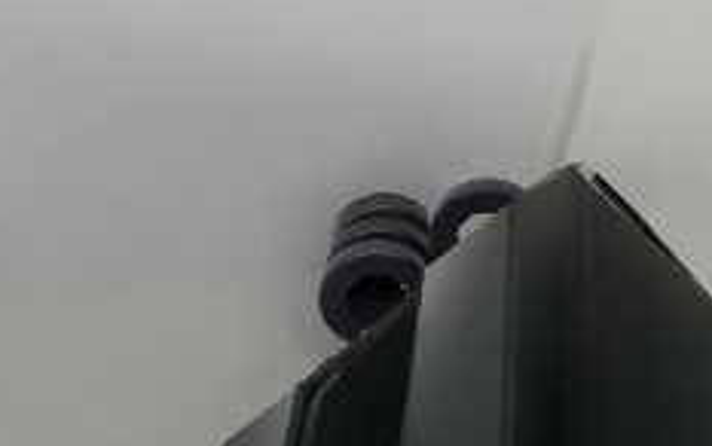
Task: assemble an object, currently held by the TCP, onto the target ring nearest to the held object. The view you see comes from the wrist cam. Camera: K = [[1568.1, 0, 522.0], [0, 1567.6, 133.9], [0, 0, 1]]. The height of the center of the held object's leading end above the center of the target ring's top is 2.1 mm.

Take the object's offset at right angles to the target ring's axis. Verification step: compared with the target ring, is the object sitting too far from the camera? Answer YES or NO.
NO

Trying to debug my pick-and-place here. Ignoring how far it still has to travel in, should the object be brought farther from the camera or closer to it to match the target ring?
Farther

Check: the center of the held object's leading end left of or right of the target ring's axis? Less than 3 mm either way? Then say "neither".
right

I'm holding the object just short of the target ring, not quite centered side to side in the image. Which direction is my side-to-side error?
Rightward.

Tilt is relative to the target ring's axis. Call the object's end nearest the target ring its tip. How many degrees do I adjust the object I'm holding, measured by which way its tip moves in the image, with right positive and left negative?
-5°

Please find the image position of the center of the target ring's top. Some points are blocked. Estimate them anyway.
(376, 301)

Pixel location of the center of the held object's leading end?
(488, 229)

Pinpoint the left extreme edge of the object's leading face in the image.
(428, 232)

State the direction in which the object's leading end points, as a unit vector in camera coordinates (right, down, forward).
[0.00, -0.43, 0.90]

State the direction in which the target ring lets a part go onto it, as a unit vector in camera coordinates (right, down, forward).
[-0.10, -0.45, 0.89]

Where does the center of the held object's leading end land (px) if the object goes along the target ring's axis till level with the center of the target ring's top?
(486, 216)
